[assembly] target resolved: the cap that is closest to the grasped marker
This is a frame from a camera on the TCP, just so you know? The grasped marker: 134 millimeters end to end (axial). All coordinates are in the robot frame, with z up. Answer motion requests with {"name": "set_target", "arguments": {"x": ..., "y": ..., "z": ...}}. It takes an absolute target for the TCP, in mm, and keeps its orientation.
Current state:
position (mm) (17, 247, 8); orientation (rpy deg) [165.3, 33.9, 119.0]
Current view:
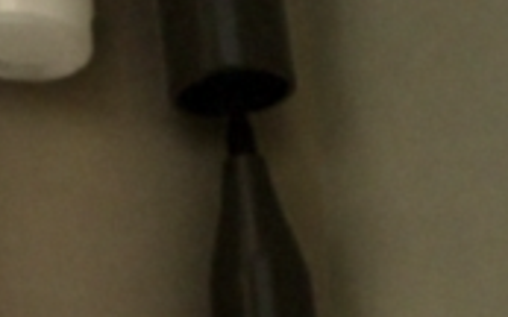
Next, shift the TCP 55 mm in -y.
{"name": "set_target", "arguments": {"x": 17, "y": 192, "z": 8}}
